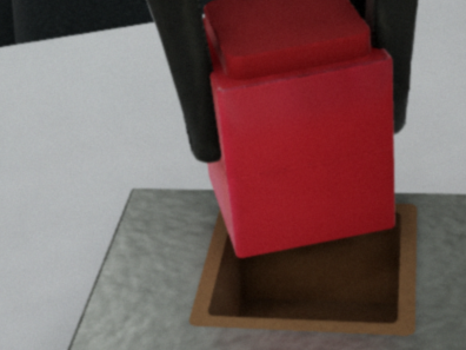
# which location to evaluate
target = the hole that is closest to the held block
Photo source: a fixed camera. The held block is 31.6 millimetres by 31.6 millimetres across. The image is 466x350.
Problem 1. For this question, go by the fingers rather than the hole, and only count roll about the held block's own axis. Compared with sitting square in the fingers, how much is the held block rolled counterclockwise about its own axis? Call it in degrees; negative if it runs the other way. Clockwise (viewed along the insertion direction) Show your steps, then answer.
Across its bottom, its midline runs from [221, 214] to [372, 184]
Square in the fingers, that would run from [221, 210] to [373, 188]
So it's rolled about 5° counterclockwise
=> 5
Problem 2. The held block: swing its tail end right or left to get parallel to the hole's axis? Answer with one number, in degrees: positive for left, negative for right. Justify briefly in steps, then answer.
Bottom at [297, 199]
30 mm back along its center line: [287, 68]
If it were straight, that would be at [290, 67]
The difference has a component of 3.2 px left
At about 5.33 px/mm, that's 3.2 / 5.33 = 0.6 mm
Its tail end leans asin(0.6 / 30) = 1° that way, so its bottom points right
=> -1
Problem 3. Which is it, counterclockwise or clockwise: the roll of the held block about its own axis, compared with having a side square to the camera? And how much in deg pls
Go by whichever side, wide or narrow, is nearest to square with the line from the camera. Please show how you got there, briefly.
Across its bottom, its midline runs from [221, 214] to [372, 184]
Square to the camera, that would run from [220, 205] to [375, 193]
So it's rolled about 12° counterclockwise
=> 12 degrees counterclockwise
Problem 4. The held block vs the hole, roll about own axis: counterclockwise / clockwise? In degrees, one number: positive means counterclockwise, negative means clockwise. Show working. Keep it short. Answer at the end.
Across its bottom, its midline runs from [221, 214] to [372, 184]
Matched to the hole, that would run from [221, 199] to [375, 199]
So it's rolled about 20° counterclockwise
=> 20
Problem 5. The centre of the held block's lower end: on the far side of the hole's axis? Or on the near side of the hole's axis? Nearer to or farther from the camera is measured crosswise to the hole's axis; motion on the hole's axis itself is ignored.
Far side
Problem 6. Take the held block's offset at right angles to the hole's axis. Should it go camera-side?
Yes.
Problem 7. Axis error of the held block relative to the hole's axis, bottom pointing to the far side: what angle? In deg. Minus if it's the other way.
0
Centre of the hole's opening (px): [308, 261]
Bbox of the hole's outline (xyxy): [206, 208, 401, 323]
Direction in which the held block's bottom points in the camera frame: [0.12, 0.82, 0.56]
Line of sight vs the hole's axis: 52 degrees
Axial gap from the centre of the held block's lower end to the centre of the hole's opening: 6.0 mm
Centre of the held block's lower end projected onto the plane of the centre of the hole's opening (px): [298, 223]
